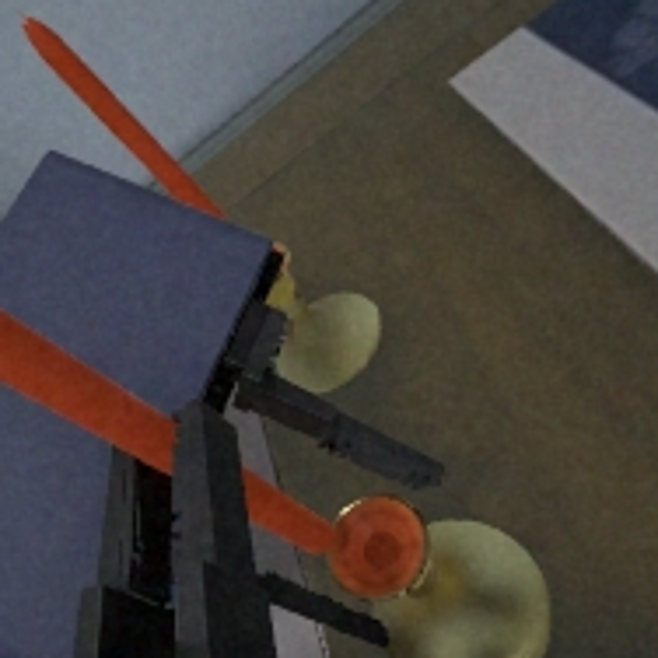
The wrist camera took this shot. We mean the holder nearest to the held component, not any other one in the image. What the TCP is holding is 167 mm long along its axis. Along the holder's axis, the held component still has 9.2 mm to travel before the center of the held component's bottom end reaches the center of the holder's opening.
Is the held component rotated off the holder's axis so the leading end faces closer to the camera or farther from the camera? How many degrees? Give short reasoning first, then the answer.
If it were straight, the held component would be seen about 35° from end-on
It's seen about 28° from end-on
Its rear end leans 35 - 28 = 7° closer to the camera, so its leading end points farther from the camera
=> farther, 7°
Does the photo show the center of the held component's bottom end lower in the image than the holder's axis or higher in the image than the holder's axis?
lower
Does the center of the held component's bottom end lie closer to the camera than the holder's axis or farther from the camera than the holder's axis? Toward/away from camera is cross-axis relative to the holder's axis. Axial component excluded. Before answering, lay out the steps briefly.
Leading end at [319, 537], holder at [374, 544]
Gap along the axis ≈ 9.2 mm
Pushed straight in, it lands at [333, 546]
Its miss has a component of 33.5 px farther from the camera
Scale that way ≈ 2.76 px/mm
Offset = 33.5 / 2.76 = 12.1 mm
=> farther
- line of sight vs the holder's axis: 31°
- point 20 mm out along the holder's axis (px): [343, 522]
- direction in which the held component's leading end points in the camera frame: [0.56, 0.44, 0.70]
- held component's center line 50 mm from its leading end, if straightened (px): [227, 476]
